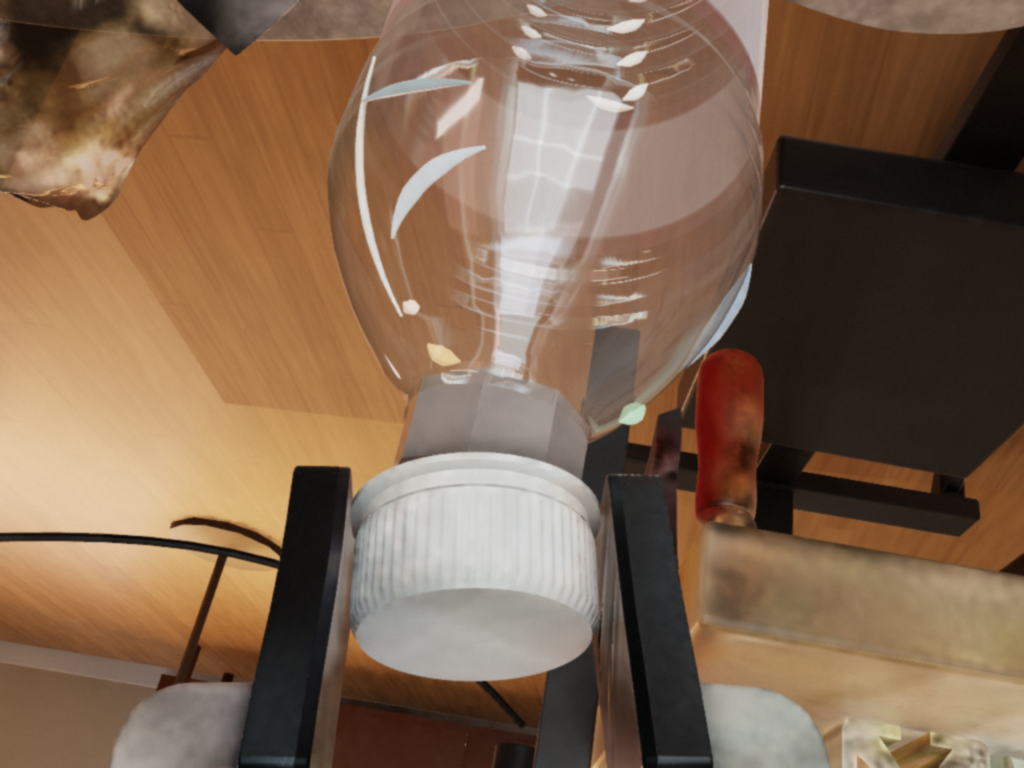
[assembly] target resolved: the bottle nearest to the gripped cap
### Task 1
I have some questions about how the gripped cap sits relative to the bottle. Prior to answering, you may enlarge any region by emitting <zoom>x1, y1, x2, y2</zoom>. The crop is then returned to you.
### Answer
<zoom>280, 330, 640, 690</zoom>
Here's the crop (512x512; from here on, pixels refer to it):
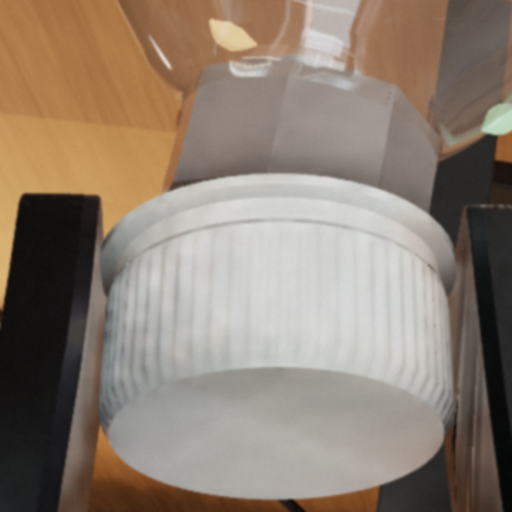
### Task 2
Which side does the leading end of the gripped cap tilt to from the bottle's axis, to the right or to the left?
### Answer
Left
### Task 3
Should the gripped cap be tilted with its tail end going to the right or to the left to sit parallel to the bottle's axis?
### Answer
Left
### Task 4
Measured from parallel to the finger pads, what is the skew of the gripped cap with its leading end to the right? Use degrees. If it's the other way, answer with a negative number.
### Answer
-0.4
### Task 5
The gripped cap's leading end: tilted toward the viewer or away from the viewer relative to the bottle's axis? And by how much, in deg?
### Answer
7.0 degrees away
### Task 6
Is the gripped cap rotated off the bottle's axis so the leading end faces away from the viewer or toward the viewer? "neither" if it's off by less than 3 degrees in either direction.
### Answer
Away
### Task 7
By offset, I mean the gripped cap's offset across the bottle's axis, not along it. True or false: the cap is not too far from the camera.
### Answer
True
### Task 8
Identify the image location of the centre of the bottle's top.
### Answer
(285, 237)
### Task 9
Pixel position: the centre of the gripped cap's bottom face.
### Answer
(278, 266)
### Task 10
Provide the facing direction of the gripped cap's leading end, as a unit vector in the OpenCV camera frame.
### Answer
[-0.02, -0.80, 0.59]
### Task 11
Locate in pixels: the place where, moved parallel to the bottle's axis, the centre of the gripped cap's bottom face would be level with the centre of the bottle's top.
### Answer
(287, 224)
